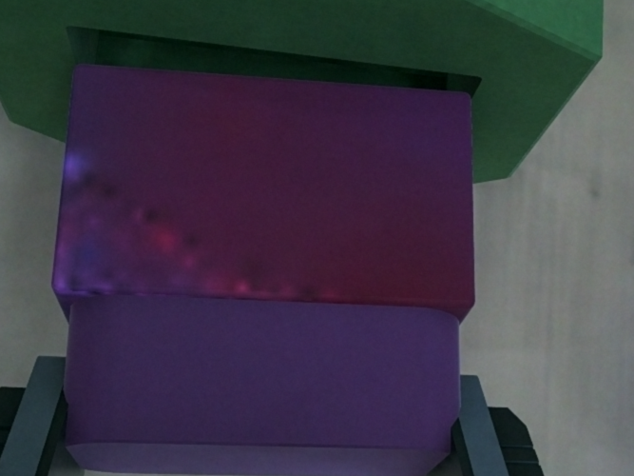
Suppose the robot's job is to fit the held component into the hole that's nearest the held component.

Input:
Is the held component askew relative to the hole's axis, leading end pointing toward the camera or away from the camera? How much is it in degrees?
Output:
away, 5°

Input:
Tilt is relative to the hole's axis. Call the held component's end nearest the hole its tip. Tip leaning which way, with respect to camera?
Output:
Away from the camera.

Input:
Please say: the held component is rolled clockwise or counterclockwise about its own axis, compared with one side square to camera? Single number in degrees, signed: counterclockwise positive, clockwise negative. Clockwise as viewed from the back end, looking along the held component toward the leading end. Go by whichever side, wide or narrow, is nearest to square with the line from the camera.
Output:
-2

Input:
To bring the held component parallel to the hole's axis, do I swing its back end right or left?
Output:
left

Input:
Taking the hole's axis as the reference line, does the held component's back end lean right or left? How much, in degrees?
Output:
right, 3°
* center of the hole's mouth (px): [274, 95]
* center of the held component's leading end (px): [273, 119]
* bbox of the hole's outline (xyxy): [64, 25, 483, 151]
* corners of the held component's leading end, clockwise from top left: [72, 60], [472, 88], [436, 168], [94, 148]
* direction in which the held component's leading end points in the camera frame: [0.00, -0.95, 0.31]
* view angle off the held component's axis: 64°
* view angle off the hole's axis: 67°
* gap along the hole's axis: 4.3 mm
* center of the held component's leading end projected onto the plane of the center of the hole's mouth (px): [275, 96]
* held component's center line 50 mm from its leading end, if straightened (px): [245, 414]
